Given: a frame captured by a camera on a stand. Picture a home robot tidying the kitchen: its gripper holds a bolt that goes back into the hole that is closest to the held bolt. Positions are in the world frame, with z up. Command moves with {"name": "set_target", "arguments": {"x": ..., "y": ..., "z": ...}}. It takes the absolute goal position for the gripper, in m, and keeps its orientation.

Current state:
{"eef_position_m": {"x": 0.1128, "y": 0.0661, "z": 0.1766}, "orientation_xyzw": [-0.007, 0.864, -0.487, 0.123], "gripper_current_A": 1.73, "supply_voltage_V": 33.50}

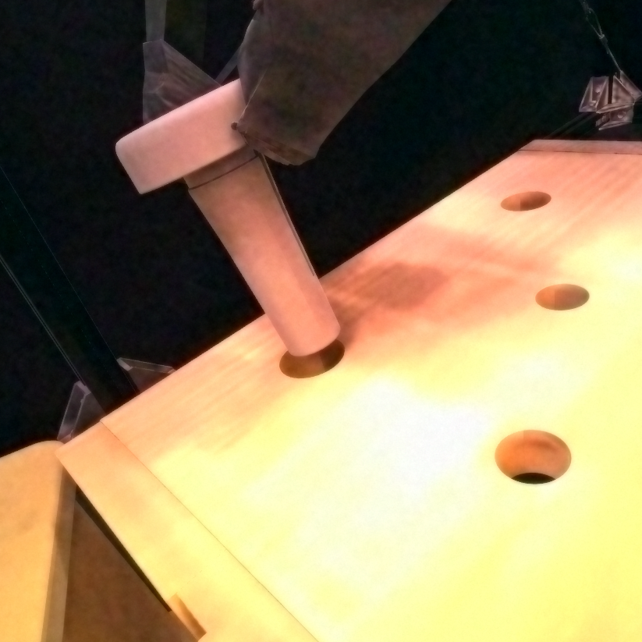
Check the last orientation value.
[-0.007, 0.864, -0.487, 0.123]
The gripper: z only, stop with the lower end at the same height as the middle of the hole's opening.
{"name": "set_target", "arguments": {"x": 0.1128, "y": 0.0661, "z": 0.1733}}
